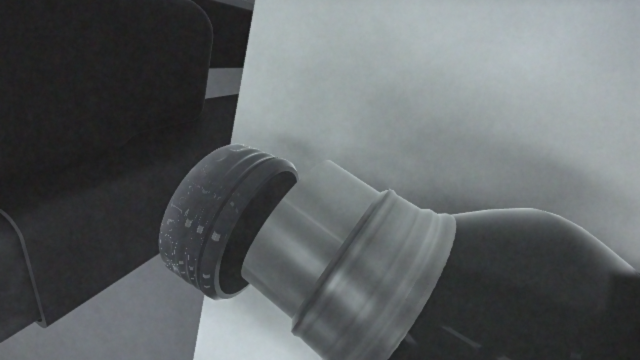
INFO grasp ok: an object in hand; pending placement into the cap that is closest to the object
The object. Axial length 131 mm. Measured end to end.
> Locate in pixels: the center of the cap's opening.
(264, 231)
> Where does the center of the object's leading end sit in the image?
(291, 219)
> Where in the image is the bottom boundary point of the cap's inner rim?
(231, 294)
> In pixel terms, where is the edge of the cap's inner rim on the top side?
(294, 174)
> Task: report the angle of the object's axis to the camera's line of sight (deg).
77°
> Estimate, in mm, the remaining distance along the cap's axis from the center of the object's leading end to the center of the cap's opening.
7 mm
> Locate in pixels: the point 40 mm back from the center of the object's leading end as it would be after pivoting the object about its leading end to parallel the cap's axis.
(460, 300)
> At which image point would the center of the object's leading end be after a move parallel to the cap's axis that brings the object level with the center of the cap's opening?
(268, 207)
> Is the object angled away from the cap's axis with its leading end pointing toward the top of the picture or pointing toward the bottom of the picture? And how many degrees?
up, 10°
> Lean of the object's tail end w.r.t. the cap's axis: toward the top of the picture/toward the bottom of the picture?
down
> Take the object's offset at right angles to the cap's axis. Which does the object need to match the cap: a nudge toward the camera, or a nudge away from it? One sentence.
It needs a nudge away from the camera.
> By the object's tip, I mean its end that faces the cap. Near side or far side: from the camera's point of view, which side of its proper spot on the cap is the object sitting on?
Near side
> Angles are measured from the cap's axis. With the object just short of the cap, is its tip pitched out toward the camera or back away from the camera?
Out toward the camera
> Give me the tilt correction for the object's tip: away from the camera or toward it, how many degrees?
Away from the camera, 4°
